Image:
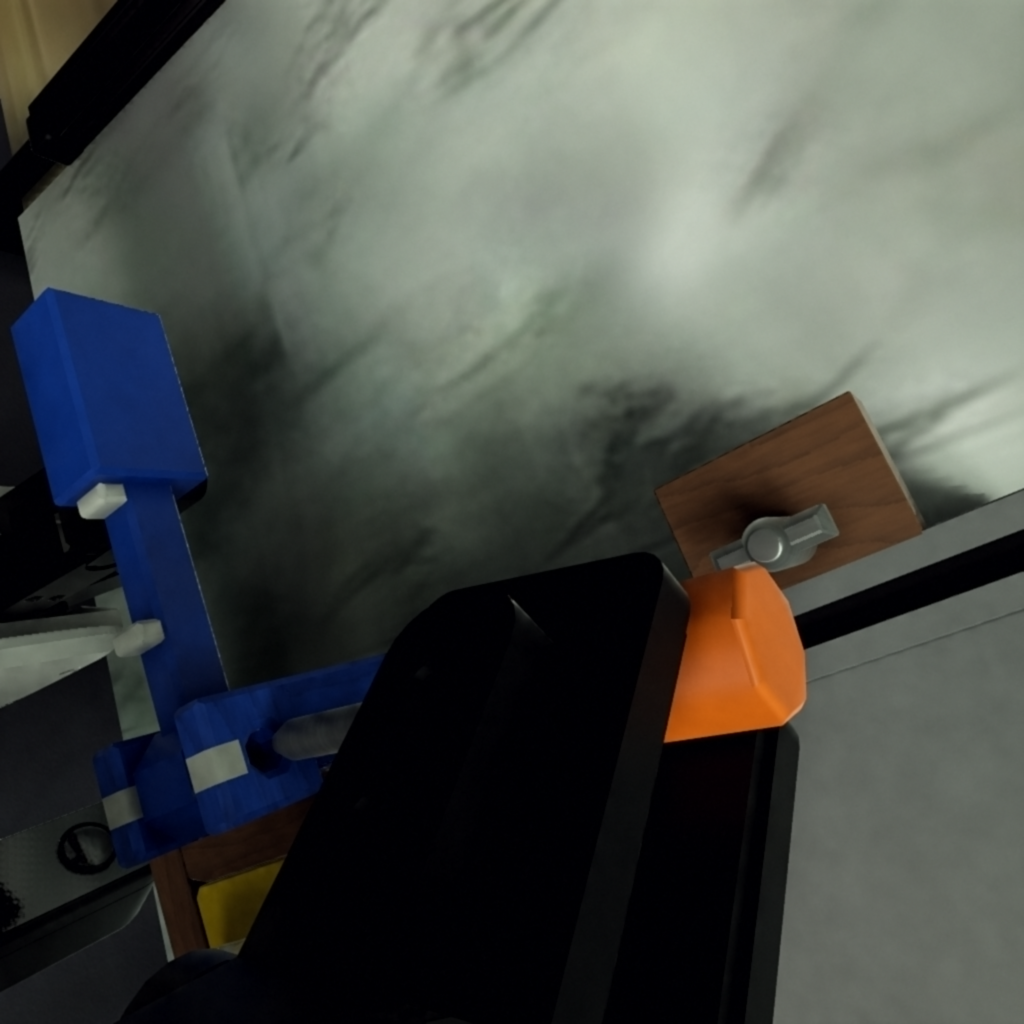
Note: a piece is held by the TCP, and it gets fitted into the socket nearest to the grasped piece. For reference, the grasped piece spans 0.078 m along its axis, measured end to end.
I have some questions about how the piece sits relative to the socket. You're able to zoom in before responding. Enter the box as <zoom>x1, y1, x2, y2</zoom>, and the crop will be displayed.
<zoom>210, 660, 380, 830</zoom>
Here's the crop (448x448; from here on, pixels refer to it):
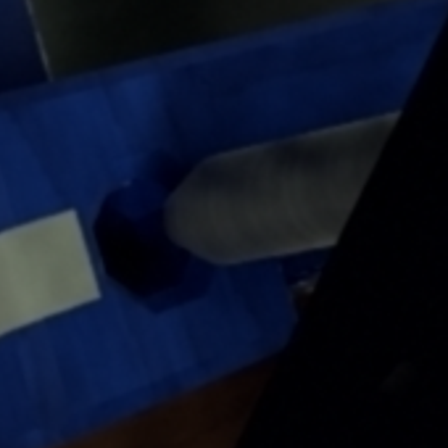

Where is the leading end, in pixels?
(180, 218)

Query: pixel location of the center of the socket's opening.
(156, 229)

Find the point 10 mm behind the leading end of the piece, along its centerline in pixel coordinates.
(292, 194)

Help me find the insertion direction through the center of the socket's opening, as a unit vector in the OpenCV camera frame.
[-0.78, 0.42, 0.47]

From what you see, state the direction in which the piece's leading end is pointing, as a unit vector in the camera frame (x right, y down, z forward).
[-0.78, 0.29, 0.56]

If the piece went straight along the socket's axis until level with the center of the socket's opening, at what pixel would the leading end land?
(159, 227)

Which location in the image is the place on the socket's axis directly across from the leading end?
(177, 220)

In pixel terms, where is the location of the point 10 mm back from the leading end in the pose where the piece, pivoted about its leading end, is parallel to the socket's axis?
(296, 167)

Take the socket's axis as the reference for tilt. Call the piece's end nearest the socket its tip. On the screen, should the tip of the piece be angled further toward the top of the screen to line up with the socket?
No

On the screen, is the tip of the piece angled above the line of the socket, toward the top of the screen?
Yes

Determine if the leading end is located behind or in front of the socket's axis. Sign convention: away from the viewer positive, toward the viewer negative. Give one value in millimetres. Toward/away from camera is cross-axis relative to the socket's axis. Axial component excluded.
0.3

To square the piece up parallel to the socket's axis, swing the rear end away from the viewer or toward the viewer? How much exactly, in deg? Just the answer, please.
Away, 5.1°

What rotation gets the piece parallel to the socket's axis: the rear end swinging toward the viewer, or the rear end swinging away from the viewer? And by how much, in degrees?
Away, 5.1°

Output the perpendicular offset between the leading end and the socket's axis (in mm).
0.3 mm
